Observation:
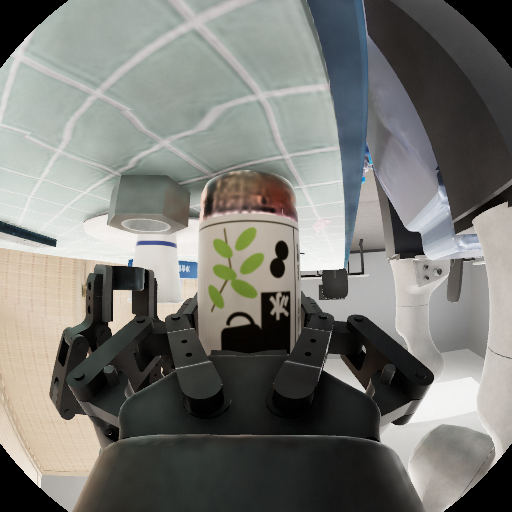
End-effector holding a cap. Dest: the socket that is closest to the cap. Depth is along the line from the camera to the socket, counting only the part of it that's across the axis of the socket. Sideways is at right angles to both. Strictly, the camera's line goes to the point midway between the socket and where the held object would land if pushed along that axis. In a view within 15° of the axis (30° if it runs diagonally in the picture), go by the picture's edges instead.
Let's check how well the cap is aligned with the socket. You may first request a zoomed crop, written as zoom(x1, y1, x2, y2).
zoom(80, 170, 200, 290)
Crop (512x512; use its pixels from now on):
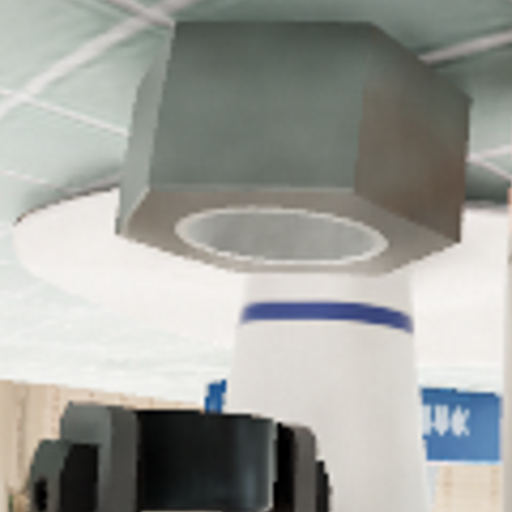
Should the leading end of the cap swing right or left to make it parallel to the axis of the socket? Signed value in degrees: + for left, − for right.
0
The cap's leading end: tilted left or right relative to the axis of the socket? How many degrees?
0 deg
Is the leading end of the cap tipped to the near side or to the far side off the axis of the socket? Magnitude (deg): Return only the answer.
0 deg
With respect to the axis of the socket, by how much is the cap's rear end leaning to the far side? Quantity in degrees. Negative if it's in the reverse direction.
0
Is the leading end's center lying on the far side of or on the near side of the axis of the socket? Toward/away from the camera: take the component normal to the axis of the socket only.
Far side
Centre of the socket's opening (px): (281, 239)
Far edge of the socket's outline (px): (275, 260)
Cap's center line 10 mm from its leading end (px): (190, 473)
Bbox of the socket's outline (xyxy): [186, 211, 375, 262]
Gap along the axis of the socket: 27.3 mm
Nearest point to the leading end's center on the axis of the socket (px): (270, 411)
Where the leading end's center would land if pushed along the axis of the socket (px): (202, 261)
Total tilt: 0 deg
